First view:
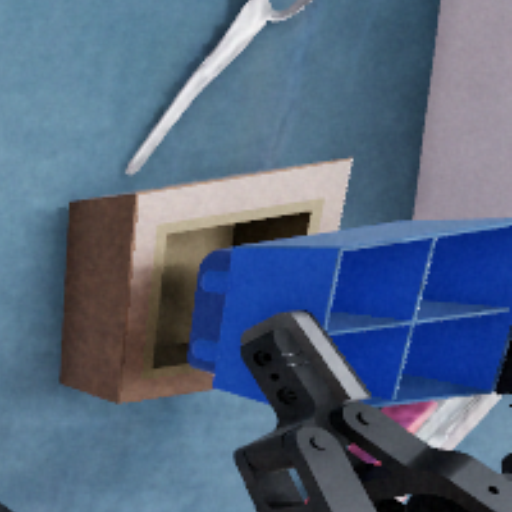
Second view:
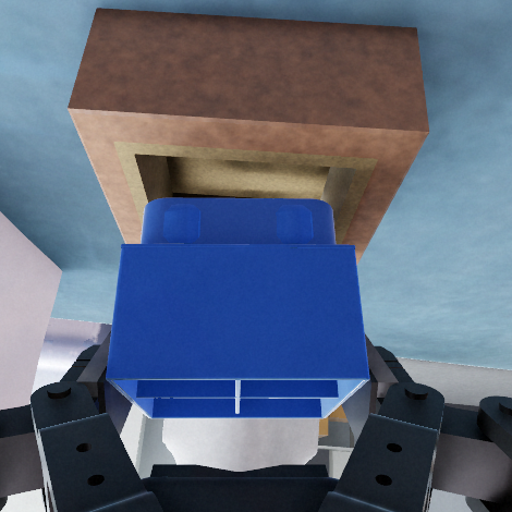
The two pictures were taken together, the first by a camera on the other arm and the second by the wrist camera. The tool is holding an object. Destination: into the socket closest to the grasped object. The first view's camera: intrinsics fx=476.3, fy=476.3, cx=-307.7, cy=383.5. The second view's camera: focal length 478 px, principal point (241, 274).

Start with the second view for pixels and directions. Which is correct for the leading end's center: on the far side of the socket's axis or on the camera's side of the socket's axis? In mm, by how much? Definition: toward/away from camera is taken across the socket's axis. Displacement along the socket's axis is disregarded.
4.2 mm to the camera's side
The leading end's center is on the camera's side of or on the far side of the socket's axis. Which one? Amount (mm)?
4.2 mm to the camera's side
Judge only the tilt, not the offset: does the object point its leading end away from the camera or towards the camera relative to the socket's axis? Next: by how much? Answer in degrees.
0 degrees
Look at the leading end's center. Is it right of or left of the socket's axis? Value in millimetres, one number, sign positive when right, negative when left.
-1.0
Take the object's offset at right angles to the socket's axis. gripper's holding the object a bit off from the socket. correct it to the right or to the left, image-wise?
to the right
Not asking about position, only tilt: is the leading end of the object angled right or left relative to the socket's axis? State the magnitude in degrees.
4 degrees left
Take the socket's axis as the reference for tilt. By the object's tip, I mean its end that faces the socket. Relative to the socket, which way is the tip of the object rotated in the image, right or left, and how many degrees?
Left, 4 degrees
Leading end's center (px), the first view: (258, 304)
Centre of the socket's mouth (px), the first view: (228, 293)
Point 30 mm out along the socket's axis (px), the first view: (303, 299)
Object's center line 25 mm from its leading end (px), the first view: (322, 311)
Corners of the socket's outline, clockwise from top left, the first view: (166, 233), (311, 210), (286, 348), (152, 369)
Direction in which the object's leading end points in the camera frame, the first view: [0.06, -0.29, 0.96]
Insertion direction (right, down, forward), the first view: [-0.01, -0.27, 0.96]
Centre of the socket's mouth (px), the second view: (242, 219)
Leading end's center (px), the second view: (238, 244)
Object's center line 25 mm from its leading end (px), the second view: (238, 312)
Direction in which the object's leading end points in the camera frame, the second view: [0.00, -0.91, 0.42]
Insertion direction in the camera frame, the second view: [0.07, -0.91, 0.42]
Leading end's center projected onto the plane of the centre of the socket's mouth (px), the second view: (240, 213)
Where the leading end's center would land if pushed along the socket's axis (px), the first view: (229, 301)
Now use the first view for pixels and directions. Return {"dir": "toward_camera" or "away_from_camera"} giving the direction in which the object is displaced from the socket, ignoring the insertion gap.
{"dir": "away_from_camera"}
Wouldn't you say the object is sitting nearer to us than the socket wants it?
No
